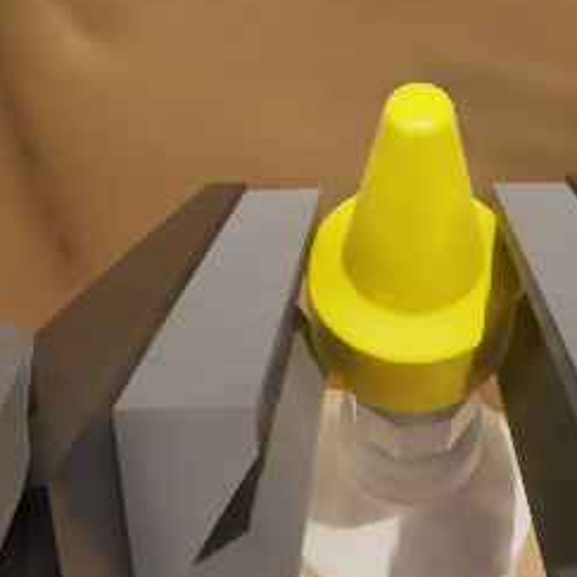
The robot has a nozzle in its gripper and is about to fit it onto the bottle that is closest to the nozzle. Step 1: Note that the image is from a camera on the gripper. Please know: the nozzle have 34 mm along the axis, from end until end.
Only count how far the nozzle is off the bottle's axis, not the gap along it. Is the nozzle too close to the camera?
Yes.
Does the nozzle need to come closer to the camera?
No.
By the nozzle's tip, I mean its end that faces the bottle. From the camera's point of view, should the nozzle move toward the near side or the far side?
Toward the far side.
